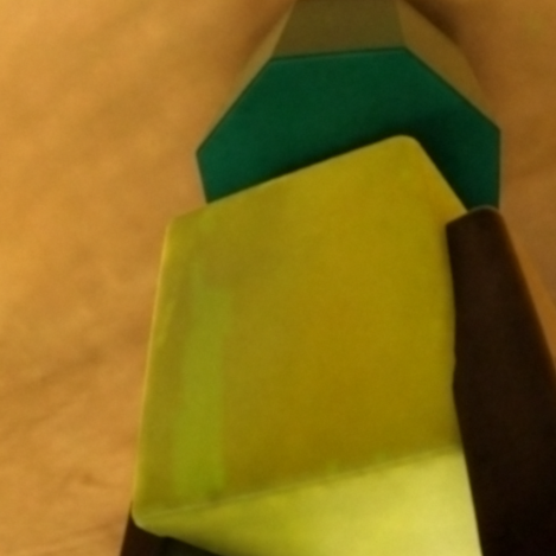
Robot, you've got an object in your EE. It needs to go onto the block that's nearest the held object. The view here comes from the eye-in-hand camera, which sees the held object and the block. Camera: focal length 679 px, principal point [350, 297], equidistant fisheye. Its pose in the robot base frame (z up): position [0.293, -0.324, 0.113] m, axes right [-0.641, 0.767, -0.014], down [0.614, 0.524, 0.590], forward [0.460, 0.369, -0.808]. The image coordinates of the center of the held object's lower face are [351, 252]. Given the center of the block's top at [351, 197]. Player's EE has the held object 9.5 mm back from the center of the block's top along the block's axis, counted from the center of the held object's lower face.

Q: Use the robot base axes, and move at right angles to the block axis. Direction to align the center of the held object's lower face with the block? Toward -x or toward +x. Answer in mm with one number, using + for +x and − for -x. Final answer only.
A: -2
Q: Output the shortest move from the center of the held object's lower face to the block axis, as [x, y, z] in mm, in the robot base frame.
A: [-1.6, -1.5, 0.0]
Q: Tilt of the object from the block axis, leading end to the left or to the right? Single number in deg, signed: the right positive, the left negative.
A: -5.6
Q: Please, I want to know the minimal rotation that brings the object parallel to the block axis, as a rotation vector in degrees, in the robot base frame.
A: [13, -7, 0]
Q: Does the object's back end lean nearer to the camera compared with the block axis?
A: no
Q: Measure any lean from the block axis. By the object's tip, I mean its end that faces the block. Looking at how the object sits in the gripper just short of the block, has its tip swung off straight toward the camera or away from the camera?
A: Its tip has swung 13.5° toward the camera.
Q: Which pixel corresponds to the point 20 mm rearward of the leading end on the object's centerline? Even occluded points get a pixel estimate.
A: [367, 403]
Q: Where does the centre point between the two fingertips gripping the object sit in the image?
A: [366, 345]
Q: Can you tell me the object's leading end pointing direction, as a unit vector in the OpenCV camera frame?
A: [-0.08, -0.76, 0.64]
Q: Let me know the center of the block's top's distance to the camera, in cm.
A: 8.4 cm
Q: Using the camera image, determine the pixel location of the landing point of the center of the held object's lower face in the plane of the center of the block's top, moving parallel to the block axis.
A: [352, 212]
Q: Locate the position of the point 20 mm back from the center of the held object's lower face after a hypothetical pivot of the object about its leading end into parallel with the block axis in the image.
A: [348, 371]
